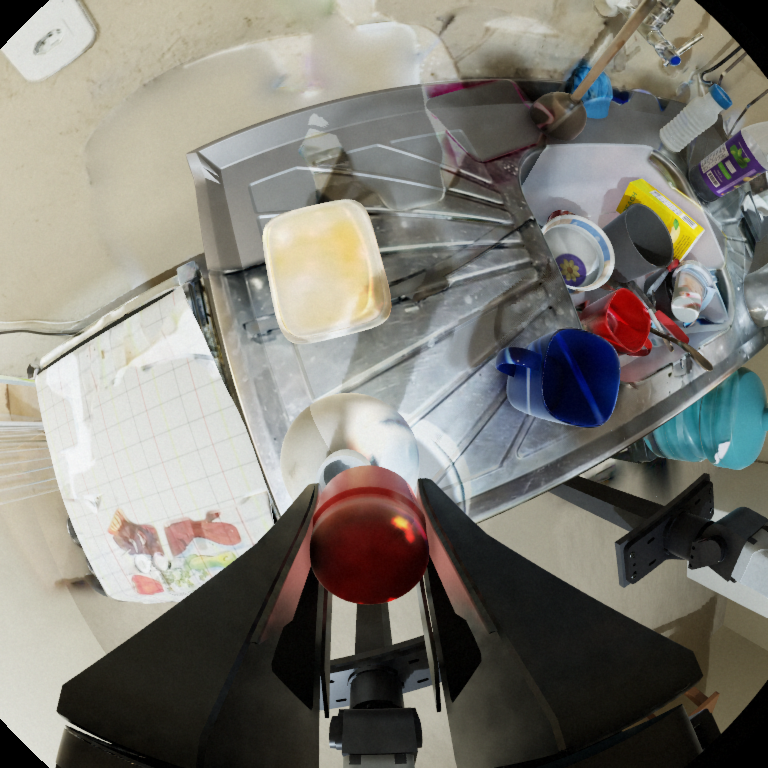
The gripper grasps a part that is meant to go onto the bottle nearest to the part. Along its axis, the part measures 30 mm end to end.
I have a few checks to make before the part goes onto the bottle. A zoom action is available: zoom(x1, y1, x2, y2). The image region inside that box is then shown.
zoom(260, 400, 450, 590)
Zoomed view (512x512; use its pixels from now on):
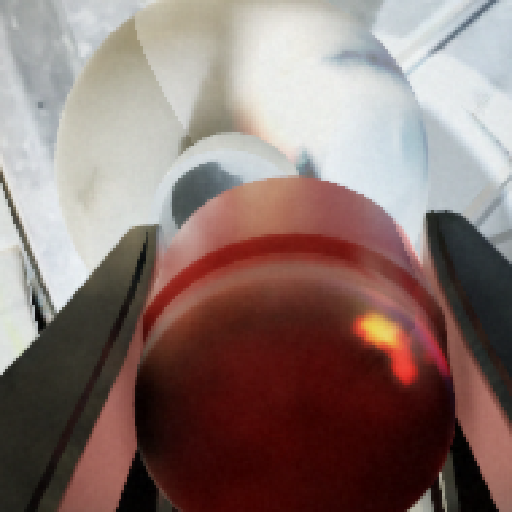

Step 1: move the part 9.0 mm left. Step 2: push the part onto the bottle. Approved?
Not yet. Swing the part's rear end 3° up in the image, pivoting on its leading end. Then make that move, and slide it straight on.
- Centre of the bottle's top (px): (227, 226)
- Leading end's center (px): (291, 298)
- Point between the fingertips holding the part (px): (289, 272)
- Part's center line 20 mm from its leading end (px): (294, 380)

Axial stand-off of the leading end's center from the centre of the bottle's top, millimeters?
Hard to tell from nearly end-on: roughly 28 to 42 mm. A look from the side would settle it.
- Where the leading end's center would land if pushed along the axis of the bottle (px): (291, 223)
